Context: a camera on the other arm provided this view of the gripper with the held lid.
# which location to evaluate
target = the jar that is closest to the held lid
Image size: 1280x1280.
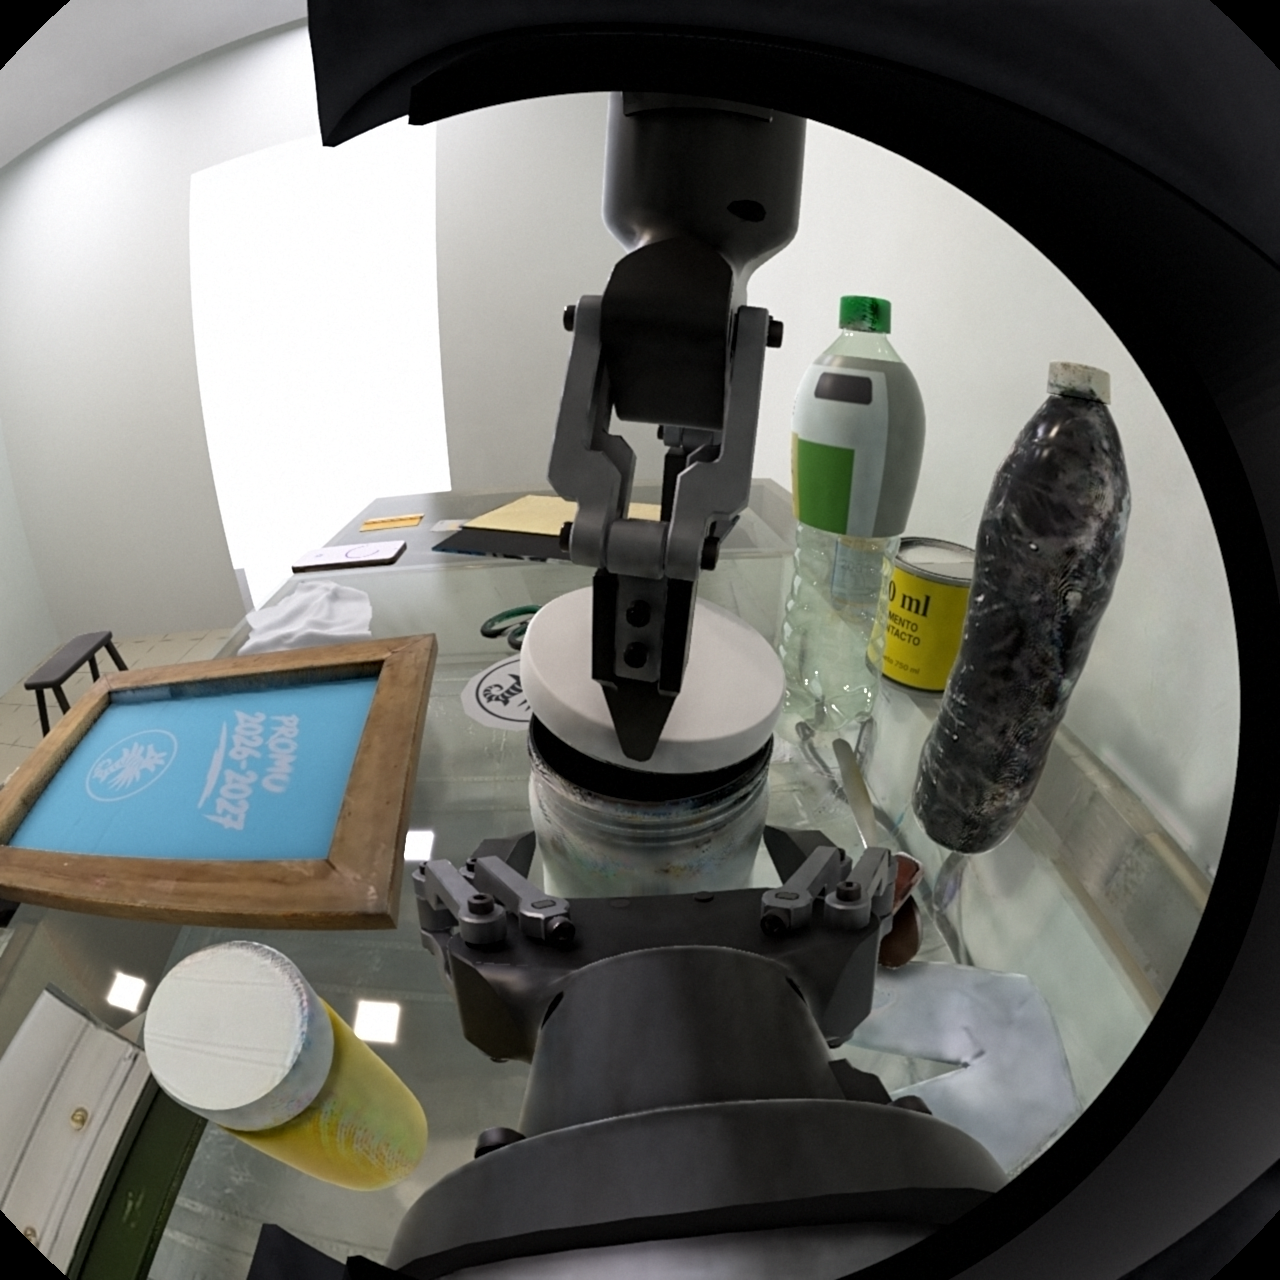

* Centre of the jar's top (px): (650, 718)
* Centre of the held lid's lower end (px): (651, 678)
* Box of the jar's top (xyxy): [527, 657, 771, 804]
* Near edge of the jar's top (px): (649, 805)
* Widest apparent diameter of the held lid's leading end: 261 px
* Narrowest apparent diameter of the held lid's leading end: 159 px
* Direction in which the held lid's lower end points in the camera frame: [-0.17, 0.82, 0.55]
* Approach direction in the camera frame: [0.00, 0.88, 0.47]
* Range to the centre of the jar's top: 20.6 cm
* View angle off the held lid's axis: 53 degrees
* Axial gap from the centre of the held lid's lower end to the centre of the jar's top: 16 mm
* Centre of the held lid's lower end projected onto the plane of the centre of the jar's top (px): (651, 718)
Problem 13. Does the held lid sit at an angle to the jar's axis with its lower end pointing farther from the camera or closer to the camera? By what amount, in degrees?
Farther, 5 degrees
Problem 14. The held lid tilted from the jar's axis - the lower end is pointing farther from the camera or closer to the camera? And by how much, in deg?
Farther, 5 degrees
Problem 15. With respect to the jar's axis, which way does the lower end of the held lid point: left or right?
Left
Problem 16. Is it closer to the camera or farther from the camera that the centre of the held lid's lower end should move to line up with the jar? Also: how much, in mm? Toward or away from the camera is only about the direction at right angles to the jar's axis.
0 mm
